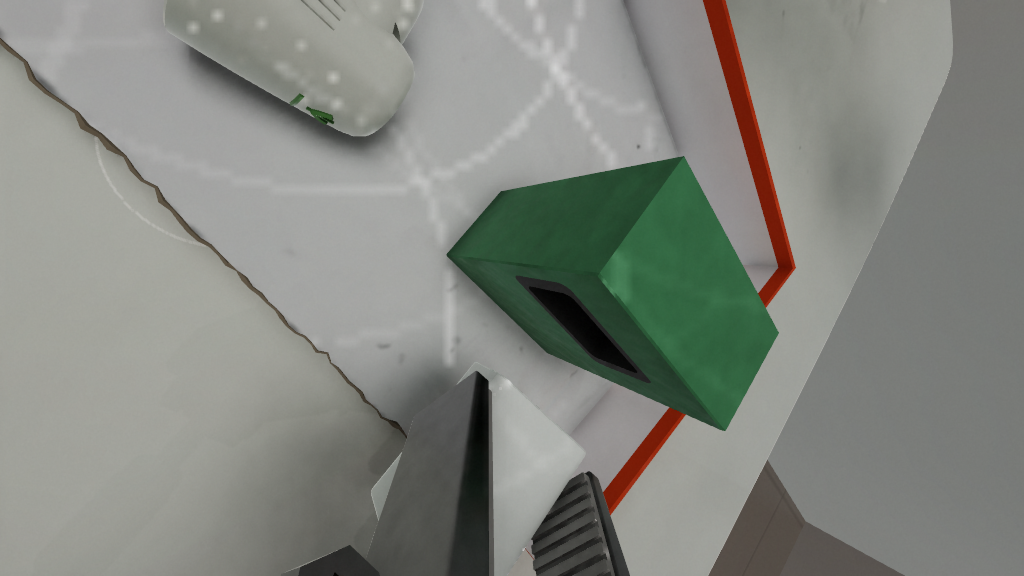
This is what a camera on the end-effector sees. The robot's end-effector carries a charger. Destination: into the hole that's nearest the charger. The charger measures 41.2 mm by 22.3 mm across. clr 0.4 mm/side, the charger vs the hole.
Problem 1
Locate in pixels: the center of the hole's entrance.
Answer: (582, 330)

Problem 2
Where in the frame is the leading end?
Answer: (531, 405)

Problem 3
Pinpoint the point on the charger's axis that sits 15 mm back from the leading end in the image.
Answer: (501, 446)

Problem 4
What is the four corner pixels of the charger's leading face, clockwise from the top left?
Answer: (473, 358), (503, 374), (591, 454), (551, 429)

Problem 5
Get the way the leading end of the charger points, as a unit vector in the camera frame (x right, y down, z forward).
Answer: [0.61, -0.74, 0.29]

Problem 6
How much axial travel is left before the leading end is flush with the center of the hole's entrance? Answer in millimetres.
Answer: 30 mm

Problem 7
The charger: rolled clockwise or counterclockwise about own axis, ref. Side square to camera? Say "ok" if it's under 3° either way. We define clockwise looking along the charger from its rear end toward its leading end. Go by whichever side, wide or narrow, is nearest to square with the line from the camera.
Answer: clockwise

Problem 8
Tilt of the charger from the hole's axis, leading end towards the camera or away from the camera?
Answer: away

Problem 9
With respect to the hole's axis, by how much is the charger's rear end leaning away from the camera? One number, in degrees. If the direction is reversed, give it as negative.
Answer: -3

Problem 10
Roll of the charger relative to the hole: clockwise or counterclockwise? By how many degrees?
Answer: counterclockwise, 6°

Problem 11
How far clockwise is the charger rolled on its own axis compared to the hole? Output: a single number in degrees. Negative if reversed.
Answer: -6
